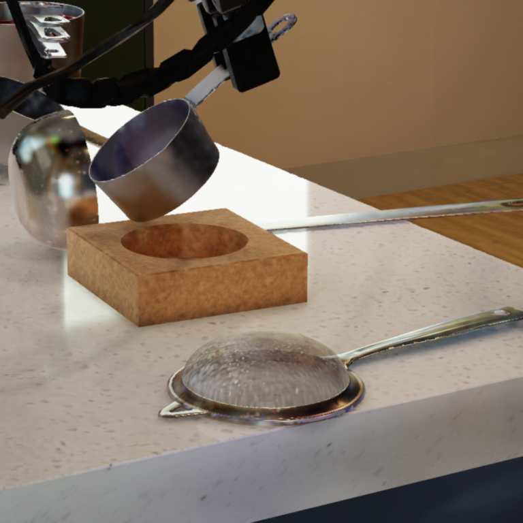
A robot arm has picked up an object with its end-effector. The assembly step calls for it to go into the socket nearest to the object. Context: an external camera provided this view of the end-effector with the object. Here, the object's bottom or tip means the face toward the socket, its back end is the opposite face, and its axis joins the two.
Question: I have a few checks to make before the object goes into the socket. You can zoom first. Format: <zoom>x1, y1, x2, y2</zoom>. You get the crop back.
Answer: <zoom>40, 120, 270, 350</zoom>
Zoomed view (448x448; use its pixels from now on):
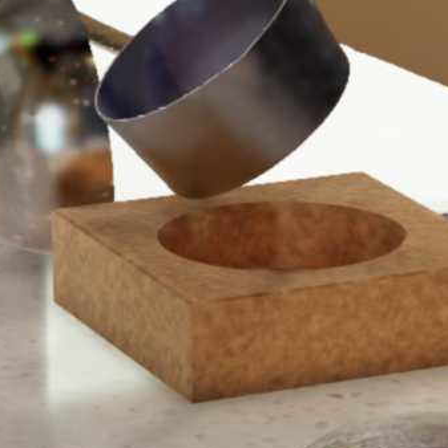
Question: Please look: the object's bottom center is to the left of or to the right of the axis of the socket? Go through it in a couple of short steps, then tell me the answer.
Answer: Bottom at [261, 126], socket at [282, 234]
Gap along the axis ≈ 21.5 mm
Pushed straight in, it lands at [262, 215]
Its miss has a component of 20.0 px to the left
Scale that way ≈ 4.33 px/mm
Offset = 20.0 / 4.33 = 4.6 mm
So: Left
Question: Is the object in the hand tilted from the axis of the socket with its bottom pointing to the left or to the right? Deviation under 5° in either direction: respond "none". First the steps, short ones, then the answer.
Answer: Bottom at [261, 126]
20 mm back along its center line: [211, 62]
If it were straight, that would be at [261, 42]
The difference has a component of 49.7 px to the left
At about 4.36 px/mm, that's 49.7 / 4.36 = 11.4 mm
Its back end leans asin(11.4 / 20) = 35° that way, so its bottom points to the right
So: Right
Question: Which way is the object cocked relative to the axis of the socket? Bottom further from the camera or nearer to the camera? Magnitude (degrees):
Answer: 12° further
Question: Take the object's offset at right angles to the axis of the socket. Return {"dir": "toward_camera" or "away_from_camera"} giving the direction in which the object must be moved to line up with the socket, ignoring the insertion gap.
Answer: {"dir": "toward_camera"}
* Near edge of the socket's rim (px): [282, 271]
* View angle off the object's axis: 68°
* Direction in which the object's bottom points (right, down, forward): [0.56, 0.72, 0.42]
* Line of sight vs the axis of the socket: 74°
